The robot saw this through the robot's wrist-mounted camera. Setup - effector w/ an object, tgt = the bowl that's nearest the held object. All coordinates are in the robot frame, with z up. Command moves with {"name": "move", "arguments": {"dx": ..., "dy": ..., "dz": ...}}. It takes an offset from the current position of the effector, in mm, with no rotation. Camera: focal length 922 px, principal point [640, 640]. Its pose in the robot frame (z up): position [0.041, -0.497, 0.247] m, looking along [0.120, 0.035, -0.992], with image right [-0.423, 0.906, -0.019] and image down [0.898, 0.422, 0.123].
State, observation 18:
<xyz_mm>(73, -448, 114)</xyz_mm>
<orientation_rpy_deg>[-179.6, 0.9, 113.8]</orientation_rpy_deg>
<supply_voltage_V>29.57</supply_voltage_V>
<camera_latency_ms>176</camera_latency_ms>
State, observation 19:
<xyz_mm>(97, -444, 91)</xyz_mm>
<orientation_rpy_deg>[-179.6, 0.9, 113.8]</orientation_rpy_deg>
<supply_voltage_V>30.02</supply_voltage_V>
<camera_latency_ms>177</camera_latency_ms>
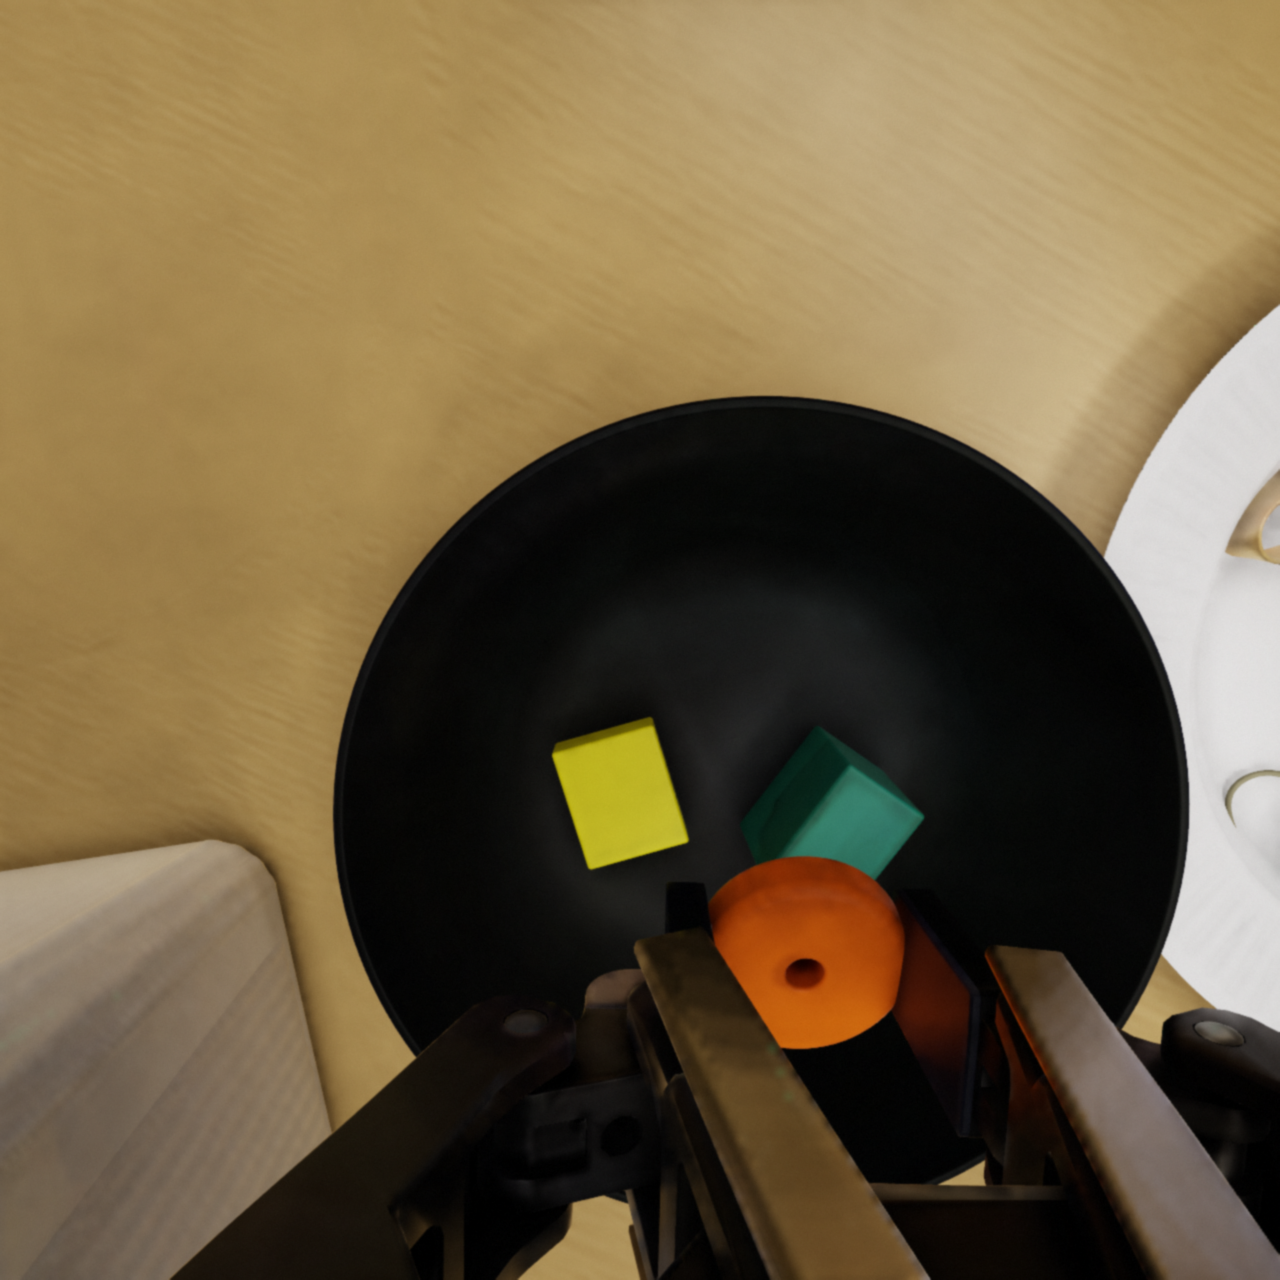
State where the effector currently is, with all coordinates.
(97, -444, 91)
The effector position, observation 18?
(73, -448, 114)
